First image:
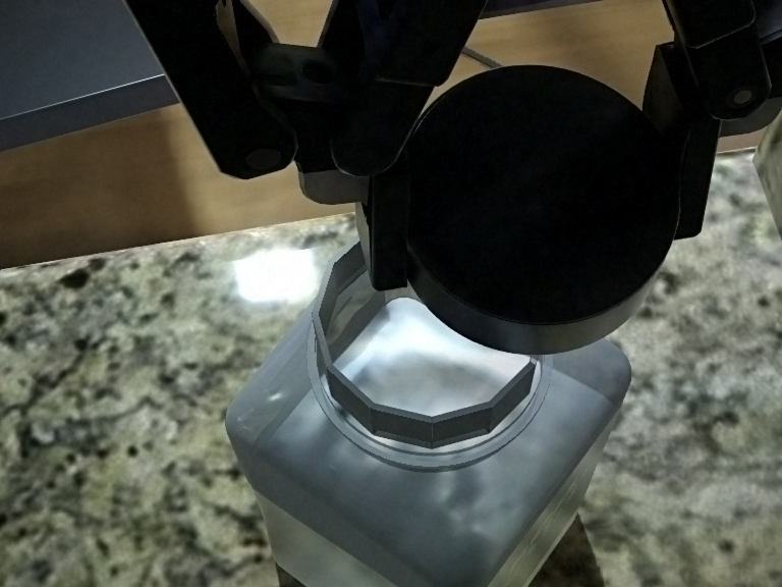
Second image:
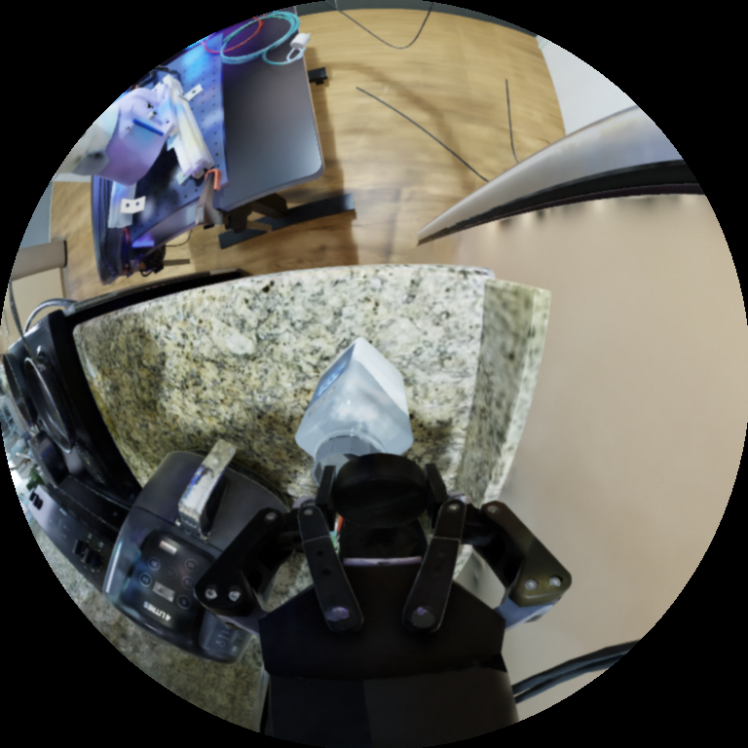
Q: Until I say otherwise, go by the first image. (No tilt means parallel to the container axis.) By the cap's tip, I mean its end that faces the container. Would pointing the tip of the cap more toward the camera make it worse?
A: No

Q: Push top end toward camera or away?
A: away

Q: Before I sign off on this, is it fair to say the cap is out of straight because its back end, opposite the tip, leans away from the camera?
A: No

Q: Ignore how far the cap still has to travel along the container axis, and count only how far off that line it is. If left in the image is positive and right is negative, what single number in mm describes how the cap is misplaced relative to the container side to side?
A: -18.8 mm

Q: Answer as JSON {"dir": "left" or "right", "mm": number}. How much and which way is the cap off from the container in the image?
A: {"dir": "right", "mm": 18.8}

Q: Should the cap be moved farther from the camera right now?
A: No

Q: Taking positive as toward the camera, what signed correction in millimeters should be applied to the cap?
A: +15.2 mm

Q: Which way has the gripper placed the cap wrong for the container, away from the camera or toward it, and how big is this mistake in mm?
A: Away from the camera, 15.2 mm.

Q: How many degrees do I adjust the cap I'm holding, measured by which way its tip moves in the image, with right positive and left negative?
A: 2°
